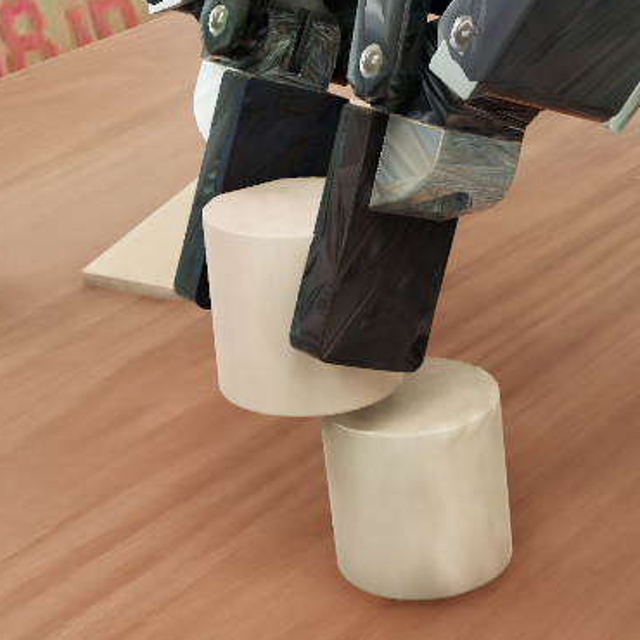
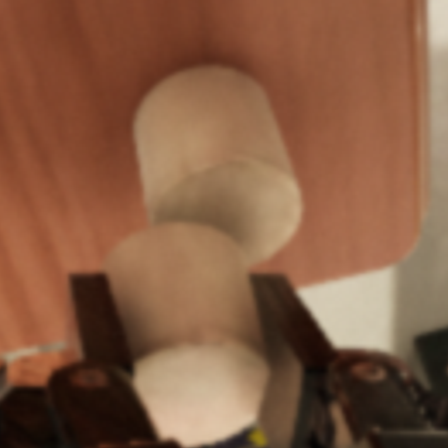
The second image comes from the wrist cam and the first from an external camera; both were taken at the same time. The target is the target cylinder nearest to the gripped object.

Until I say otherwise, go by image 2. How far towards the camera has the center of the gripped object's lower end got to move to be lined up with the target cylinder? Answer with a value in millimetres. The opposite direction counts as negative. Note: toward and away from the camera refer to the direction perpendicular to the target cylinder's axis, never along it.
8.7

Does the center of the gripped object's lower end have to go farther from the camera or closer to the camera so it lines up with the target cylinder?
Closer

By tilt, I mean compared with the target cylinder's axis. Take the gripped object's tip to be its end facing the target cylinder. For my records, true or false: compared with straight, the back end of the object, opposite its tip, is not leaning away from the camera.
True

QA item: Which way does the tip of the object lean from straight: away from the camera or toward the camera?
The tip leans 3° away from the camera.

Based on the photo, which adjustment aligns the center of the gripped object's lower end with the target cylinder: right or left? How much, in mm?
Right, 12.5 mm

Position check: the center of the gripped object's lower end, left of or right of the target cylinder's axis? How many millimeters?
Left, 12.5 mm
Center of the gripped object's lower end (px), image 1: (311, 381)
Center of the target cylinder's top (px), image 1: (408, 393)
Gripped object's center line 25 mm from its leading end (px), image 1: (301, 231)
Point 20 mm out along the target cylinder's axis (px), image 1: (398, 276)
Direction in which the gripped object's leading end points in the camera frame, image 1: [0.04, 0.93, 0.36]
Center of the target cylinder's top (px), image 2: (226, 221)
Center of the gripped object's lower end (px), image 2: (171, 278)
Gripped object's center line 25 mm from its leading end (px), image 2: (190, 380)
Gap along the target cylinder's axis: 3.2 mm
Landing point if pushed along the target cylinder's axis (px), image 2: (169, 266)
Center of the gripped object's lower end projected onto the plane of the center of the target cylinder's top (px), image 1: (313, 399)

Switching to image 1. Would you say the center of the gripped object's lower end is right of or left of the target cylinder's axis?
Left

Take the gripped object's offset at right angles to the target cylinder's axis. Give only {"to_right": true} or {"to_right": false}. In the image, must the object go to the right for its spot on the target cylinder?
{"to_right": true}
